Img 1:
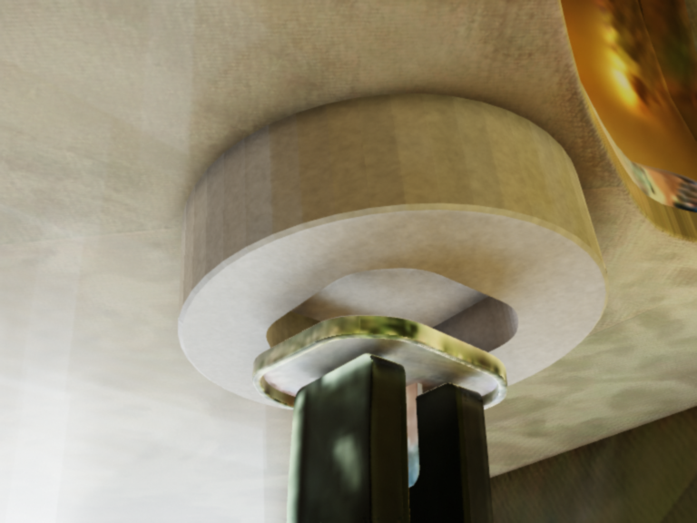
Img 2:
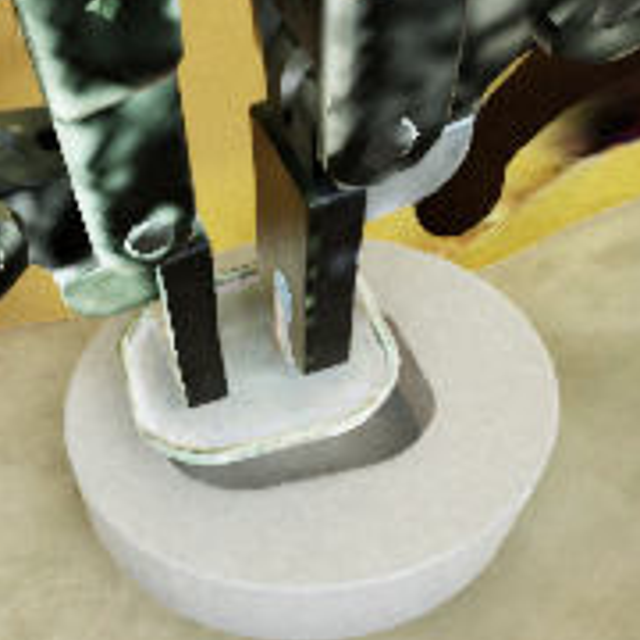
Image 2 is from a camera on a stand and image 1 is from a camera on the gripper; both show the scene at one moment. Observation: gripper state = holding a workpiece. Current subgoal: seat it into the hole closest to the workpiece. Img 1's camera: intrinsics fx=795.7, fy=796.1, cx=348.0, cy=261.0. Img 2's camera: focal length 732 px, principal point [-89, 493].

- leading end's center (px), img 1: [380, 371]
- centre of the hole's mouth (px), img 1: [394, 334]
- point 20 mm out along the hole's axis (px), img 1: [407, 439]
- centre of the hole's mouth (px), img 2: [279, 389]
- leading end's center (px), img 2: [246, 362]
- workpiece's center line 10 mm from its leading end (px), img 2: [244, 327]
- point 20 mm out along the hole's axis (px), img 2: [282, 310]
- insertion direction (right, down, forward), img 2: [0.37, 0.51, 0.78]
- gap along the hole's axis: 9 mm
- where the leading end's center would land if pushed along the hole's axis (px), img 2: [247, 394]
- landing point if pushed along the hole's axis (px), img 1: [375, 325]
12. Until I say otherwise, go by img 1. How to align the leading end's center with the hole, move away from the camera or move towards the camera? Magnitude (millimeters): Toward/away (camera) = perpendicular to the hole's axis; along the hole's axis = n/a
4 mm away
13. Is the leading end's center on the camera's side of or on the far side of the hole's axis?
camera's side
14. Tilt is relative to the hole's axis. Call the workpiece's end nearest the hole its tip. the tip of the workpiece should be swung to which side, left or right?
left
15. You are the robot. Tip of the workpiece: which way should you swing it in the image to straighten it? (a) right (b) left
b
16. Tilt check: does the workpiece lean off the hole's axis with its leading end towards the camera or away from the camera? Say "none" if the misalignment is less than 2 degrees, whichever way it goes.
none
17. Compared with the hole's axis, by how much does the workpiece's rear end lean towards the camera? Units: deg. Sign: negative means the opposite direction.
-1
